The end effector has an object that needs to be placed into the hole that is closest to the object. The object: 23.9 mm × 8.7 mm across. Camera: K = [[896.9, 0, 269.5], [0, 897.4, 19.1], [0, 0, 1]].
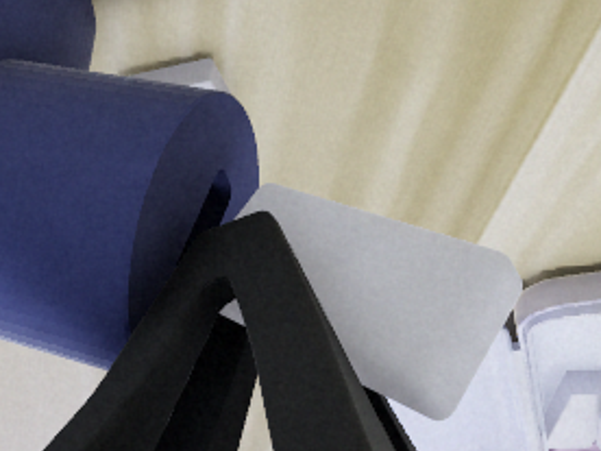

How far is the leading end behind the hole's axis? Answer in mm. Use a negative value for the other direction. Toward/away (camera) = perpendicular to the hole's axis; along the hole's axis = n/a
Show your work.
Leading end at [234, 240], hole at [202, 235]
Gap along the axis ≈ 6.3 mm
Pushed straight in, it lands at [202, 233]
Its miss has a component of 0.9 px toward the viewer
Scale that way ≈ 2.24 px/mm
Offset = 0.9 / 2.24 = 0.4 mm
Answer: -0.4
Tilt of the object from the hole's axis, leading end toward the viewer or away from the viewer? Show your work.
If it were straight, the object would be seen about 68° from end-on
It's seen about 42° from end-on
Its back end leans 68 - 42 = 26° toward the viewer, so its leading end points away from the viewer
Answer: away
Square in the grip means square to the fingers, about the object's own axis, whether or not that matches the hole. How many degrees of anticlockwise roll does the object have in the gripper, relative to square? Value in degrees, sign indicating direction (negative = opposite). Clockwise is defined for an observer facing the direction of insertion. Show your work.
Across its leading end, its midline runs from [193, 294] to [272, 190]
Square in the fingers, that would run from [193, 295] to [272, 190]
So it's rolled about 1° clockwise
Answer: -1
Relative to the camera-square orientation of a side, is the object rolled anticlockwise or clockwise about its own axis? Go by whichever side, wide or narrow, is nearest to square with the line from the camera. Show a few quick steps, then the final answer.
Across its leading end, its midline runs from [193, 294] to [272, 190]
Square to the camera, that would run from [209, 305] to [257, 178]
So it's rolled about 23° clockwise
Answer: clockwise
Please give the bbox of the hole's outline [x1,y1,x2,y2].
[167, 162, 233, 311]
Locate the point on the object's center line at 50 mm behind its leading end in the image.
[466, 332]
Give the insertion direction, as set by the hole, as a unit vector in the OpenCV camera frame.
[-0.92, -0.11, 0.37]
